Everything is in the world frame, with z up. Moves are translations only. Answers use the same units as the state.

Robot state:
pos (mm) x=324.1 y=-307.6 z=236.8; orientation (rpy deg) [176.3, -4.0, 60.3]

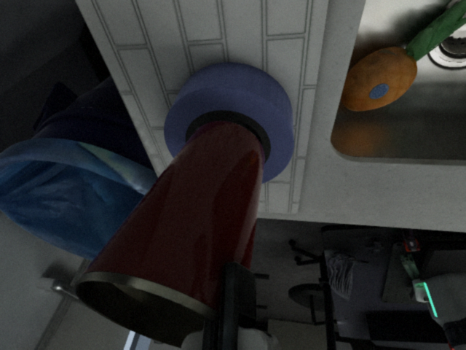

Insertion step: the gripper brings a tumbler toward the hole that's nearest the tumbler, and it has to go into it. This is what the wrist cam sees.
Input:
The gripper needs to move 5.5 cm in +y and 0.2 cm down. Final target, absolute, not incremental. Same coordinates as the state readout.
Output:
x=324.1 y=-252.6 z=234.8
